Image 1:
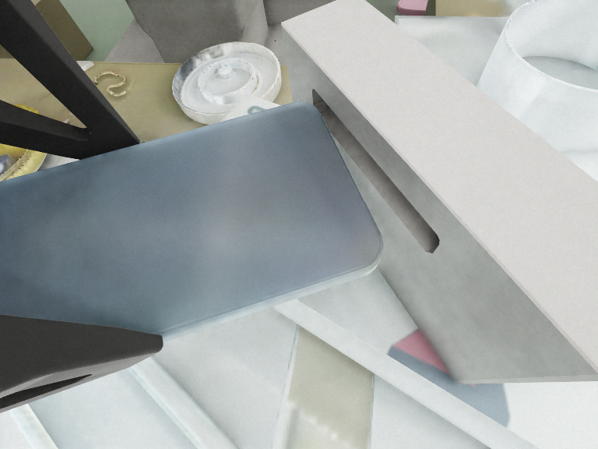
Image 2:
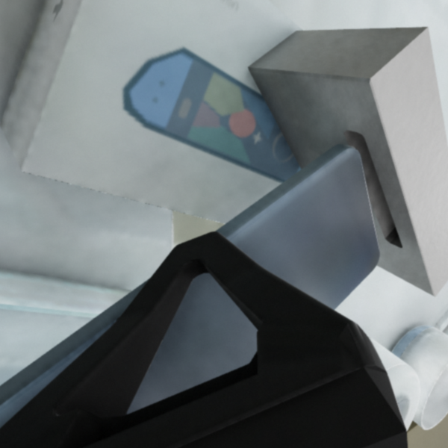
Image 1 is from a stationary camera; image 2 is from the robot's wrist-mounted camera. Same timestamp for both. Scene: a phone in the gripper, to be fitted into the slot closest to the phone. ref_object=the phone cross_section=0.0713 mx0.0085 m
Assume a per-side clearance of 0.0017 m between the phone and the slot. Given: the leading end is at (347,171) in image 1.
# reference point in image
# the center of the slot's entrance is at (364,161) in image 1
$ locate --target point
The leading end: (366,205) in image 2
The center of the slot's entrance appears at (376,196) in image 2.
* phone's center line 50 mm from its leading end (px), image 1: (203,213)
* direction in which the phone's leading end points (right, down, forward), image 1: [0.95, -0.29, 0.09]
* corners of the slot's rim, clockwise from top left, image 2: (341,128), (363,133), (403,249), (386,241)
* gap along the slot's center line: 6.8 mm
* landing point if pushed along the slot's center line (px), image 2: (375,196)
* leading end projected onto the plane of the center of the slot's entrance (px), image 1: (364,162)
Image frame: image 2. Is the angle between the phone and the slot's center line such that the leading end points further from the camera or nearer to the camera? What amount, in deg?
further, 9°
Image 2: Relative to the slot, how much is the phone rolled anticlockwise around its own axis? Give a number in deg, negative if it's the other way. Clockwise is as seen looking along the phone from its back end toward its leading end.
-1
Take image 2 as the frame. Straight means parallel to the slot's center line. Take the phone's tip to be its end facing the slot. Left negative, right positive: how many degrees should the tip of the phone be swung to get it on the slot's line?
-5°
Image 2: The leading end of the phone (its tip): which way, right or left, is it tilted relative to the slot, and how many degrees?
Right, 5°
